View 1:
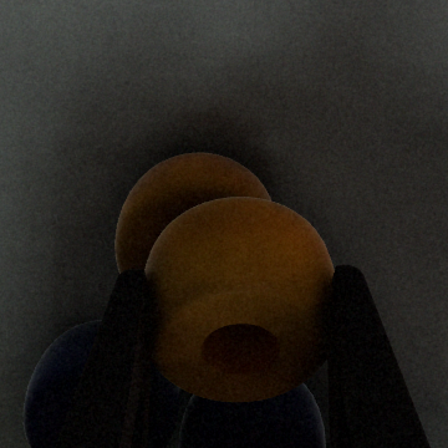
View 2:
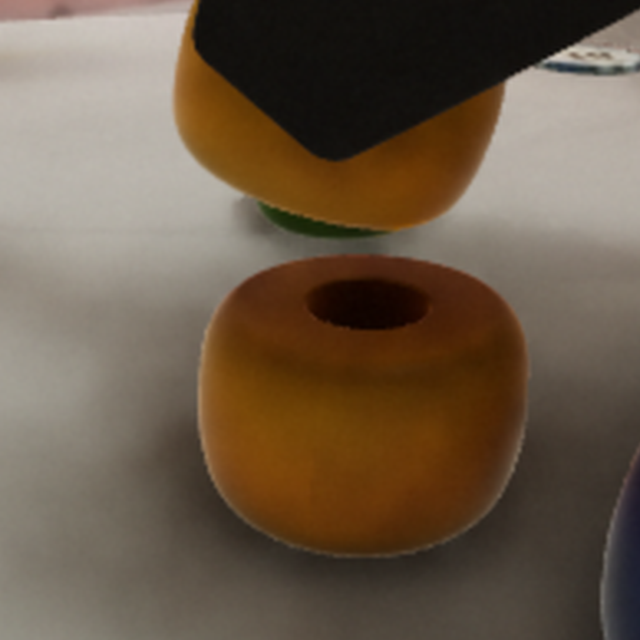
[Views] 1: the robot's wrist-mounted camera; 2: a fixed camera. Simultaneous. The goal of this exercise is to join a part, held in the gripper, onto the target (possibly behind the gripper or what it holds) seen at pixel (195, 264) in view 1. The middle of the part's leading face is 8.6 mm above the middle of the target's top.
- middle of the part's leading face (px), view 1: [239, 253]
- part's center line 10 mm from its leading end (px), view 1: [239, 303]
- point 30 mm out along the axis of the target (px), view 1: [180, 381]
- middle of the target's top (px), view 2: [368, 301]
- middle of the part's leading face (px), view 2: [311, 173]
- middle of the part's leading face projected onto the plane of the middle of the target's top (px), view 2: [309, 262]
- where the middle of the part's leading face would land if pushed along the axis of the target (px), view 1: [239, 227]
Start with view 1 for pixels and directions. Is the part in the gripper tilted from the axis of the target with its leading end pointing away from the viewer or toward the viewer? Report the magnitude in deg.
15° toward
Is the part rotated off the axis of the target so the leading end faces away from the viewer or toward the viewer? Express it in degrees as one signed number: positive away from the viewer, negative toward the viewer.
-15
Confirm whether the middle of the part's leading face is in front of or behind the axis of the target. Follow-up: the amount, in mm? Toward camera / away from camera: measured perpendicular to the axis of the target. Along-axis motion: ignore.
7 mm in front
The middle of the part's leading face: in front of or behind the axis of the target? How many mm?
7 mm in front
